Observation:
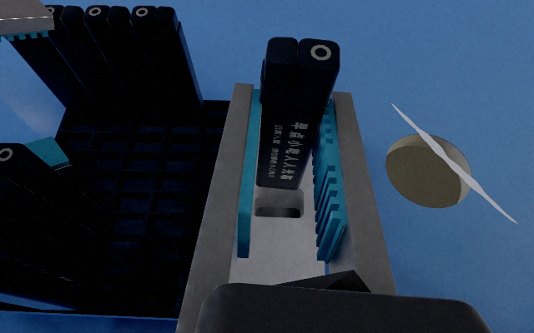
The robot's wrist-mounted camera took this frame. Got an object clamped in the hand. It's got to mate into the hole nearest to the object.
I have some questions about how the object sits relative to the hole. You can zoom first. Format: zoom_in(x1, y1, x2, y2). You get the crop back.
zoom_in(150, 50, 380, 280)
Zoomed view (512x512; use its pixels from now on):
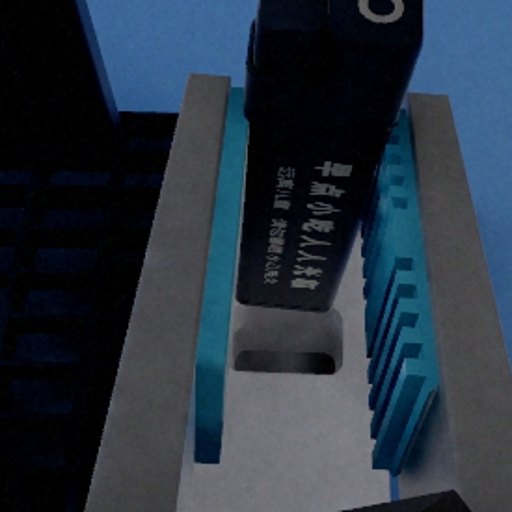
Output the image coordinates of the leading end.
[284, 286]
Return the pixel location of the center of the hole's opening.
[284, 338]
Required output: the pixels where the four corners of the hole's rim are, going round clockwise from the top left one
[229, 303], [343, 307], [343, 375], [224, 371]
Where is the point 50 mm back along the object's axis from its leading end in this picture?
[311, 144]
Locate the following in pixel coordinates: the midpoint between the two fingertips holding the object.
[310, 150]
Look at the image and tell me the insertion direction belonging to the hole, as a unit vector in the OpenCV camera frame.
[0.02, 0.47, 0.88]
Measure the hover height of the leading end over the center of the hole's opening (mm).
11.6 mm
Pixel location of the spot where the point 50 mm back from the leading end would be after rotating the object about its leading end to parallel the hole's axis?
[286, 136]
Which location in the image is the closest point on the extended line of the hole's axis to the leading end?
[285, 316]
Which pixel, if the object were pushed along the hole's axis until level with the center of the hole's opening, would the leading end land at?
[284, 309]
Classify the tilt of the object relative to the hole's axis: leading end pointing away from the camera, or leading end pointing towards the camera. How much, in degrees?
away, 1 deg
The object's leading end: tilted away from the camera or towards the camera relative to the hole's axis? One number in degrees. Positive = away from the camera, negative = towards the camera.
1
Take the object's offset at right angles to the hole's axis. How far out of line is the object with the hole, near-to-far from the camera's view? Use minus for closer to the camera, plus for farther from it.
+6.7 mm
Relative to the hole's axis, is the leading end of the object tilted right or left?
left
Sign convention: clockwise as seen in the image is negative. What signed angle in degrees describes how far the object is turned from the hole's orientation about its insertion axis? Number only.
-2
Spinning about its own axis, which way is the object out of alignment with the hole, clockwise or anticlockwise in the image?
It's out clockwise.
